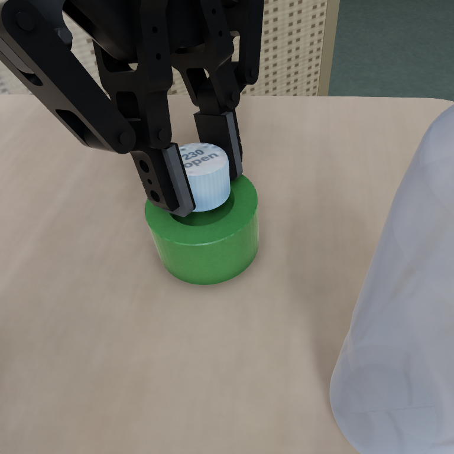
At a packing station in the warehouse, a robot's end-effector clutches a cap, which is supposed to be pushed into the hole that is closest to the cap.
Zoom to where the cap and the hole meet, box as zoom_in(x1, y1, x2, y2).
zoom_in(150, 120, 280, 250)
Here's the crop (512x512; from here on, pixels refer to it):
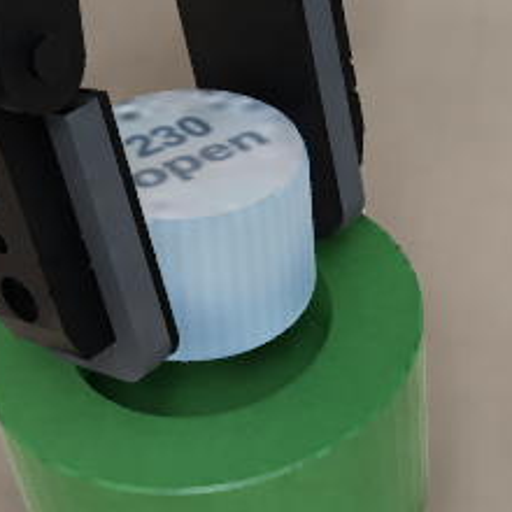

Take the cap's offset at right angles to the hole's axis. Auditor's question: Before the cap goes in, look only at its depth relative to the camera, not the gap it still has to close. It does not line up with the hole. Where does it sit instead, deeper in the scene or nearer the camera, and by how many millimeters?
Deeper in the scene, 0.9 mm

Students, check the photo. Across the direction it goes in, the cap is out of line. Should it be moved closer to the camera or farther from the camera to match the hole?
Closer

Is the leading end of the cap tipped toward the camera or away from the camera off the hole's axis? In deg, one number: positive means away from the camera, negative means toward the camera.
-5

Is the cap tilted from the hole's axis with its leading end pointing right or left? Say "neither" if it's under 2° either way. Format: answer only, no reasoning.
Left

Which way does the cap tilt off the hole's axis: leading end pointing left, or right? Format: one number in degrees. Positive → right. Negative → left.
-5
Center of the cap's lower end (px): [195, 285]
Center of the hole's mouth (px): [199, 317]
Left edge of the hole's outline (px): [66, 342]
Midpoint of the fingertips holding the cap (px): [198, 244]
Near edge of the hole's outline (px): [217, 414]
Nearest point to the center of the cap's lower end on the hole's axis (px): [194, 290]
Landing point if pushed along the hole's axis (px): [200, 312]
